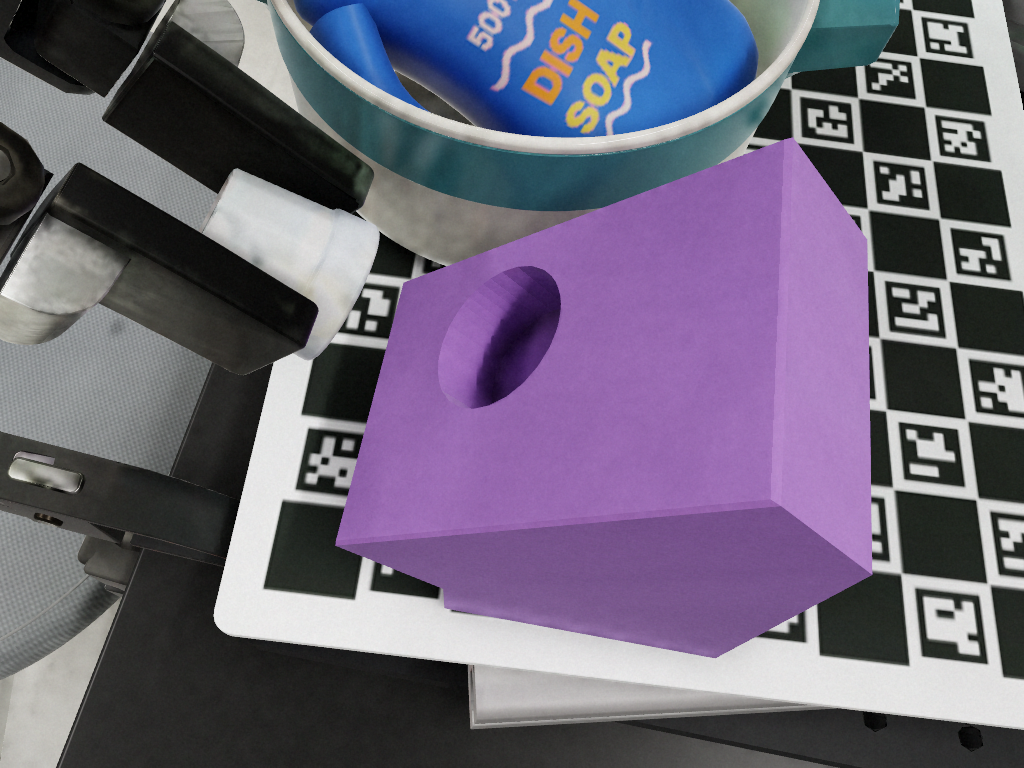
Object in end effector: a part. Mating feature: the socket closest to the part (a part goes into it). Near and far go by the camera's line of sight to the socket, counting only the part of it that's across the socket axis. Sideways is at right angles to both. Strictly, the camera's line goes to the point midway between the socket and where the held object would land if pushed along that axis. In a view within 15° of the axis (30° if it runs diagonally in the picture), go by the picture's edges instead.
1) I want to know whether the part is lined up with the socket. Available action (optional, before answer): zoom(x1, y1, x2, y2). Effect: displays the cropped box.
zoom(150, 10, 670, 530)
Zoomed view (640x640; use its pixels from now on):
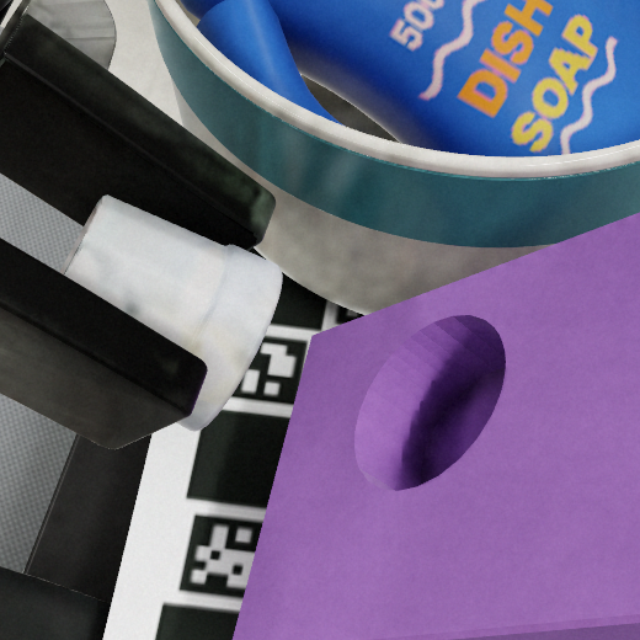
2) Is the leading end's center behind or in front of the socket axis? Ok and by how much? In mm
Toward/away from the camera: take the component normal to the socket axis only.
behind, 12 mm
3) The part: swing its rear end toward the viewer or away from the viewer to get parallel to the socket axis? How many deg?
toward, 15°
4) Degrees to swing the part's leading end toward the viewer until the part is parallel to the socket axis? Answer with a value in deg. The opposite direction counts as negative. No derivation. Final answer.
-15
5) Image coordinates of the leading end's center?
(238, 349)
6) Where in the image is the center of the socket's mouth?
(426, 400)
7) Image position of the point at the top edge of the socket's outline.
(482, 316)
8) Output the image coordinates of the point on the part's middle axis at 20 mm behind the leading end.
(97, 275)
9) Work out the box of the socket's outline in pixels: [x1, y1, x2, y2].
[354, 315, 505, 490]
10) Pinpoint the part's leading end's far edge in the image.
(225, 335)
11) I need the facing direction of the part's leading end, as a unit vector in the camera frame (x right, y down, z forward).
[0.81, 0.43, 0.40]
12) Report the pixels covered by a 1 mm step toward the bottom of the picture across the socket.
7.3
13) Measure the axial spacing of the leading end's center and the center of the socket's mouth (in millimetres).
21 mm
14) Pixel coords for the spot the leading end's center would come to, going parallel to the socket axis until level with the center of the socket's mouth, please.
(350, 421)
